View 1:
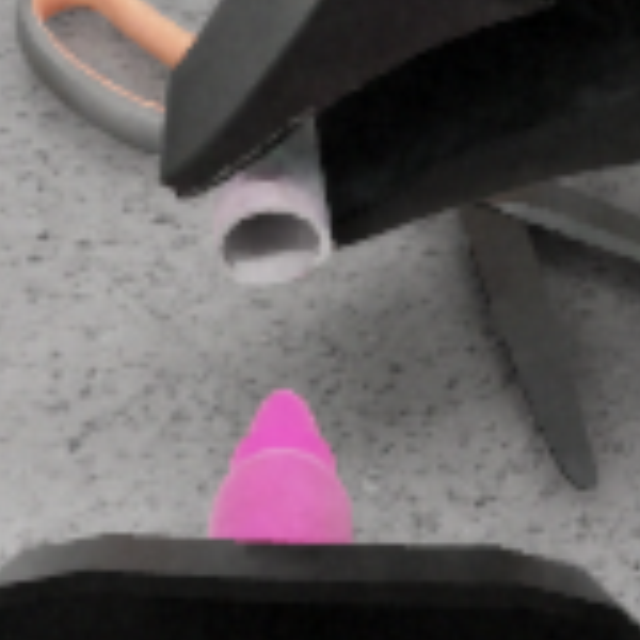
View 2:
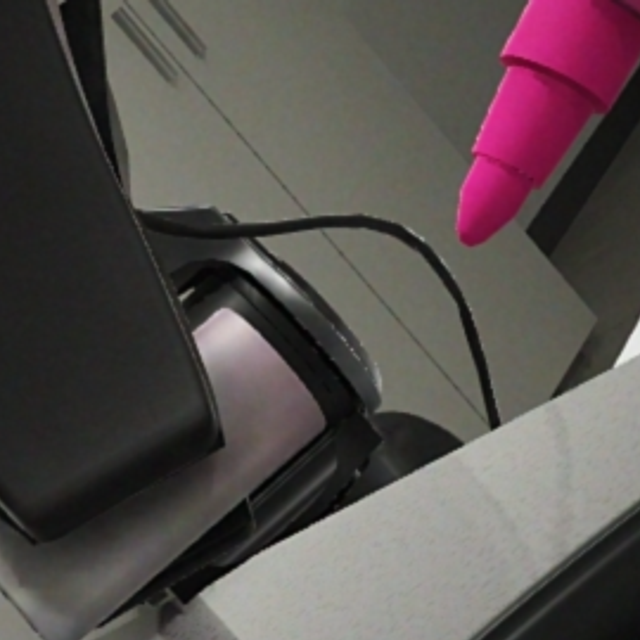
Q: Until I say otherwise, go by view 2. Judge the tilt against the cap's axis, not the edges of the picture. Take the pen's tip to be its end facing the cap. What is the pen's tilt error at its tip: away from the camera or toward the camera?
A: The tip is off by 10° away from the camera.

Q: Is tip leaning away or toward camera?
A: away

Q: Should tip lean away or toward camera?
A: toward

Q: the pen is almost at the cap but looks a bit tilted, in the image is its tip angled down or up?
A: its tip is angled down.

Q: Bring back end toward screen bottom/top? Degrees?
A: Toward screen bottom, 21°

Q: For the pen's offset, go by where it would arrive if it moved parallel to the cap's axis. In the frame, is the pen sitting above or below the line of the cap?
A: Below
